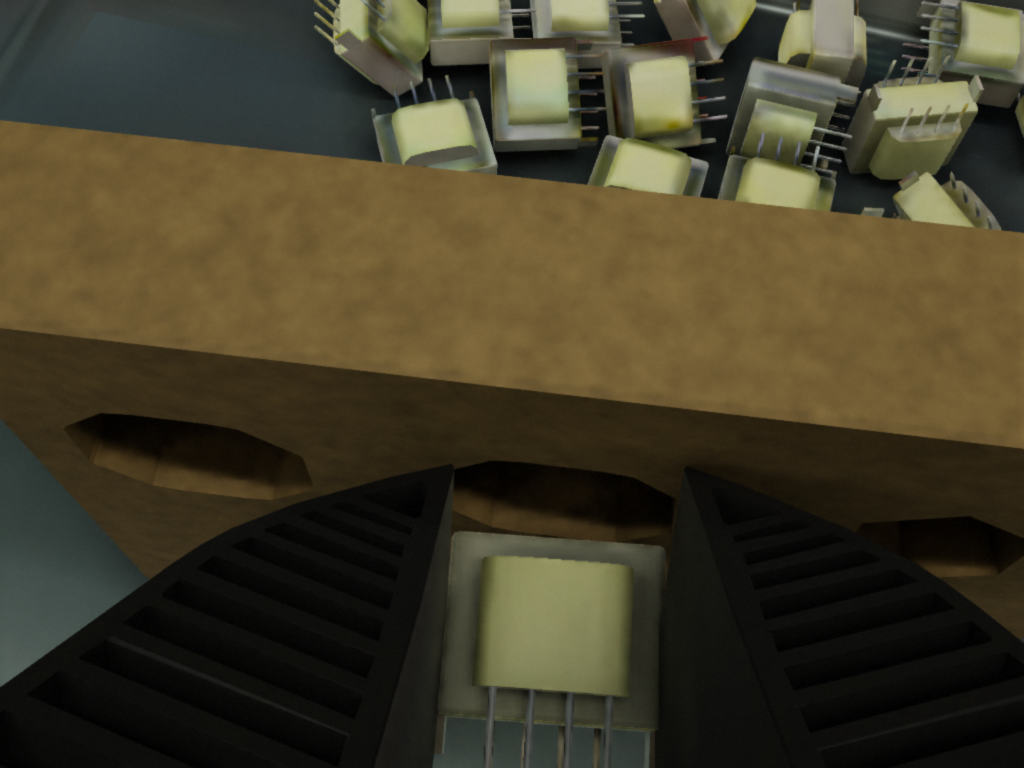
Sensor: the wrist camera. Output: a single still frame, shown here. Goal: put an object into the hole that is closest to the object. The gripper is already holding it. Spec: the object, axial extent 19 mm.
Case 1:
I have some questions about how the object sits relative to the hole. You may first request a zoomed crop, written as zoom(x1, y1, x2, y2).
zoom(300, 248, 820, 768)
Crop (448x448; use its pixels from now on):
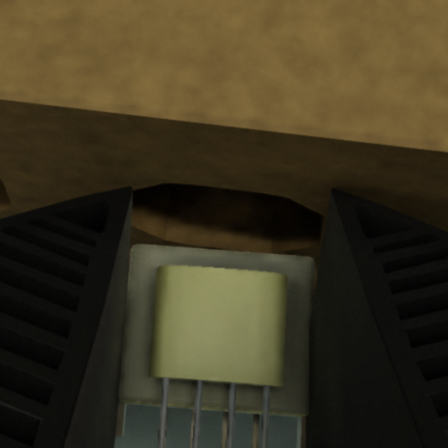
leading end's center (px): (221, 254)
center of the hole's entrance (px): (221, 220)
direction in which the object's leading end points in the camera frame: [0.07, -0.95, 0.30]
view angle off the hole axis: 68.9°
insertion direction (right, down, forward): [0.12, -0.88, 0.45]
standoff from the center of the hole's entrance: 3.5 mm
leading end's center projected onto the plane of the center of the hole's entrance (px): (225, 221)

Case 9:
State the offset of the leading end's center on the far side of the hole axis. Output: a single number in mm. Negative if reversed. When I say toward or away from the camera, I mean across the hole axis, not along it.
0.2

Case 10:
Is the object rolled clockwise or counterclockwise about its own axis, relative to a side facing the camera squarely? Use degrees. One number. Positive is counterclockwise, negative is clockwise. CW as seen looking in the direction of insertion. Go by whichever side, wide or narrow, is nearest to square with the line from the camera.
-2.1

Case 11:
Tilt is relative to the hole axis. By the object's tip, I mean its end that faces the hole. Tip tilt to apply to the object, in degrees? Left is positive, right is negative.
-2.8°

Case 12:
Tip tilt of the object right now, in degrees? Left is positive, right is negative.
+2.8°

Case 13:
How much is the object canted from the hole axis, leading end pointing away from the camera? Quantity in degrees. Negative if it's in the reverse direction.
-9.4

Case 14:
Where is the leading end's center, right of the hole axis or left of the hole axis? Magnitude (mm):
right, 0.4 mm

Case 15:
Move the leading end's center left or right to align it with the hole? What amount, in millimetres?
left, 0.4 mm
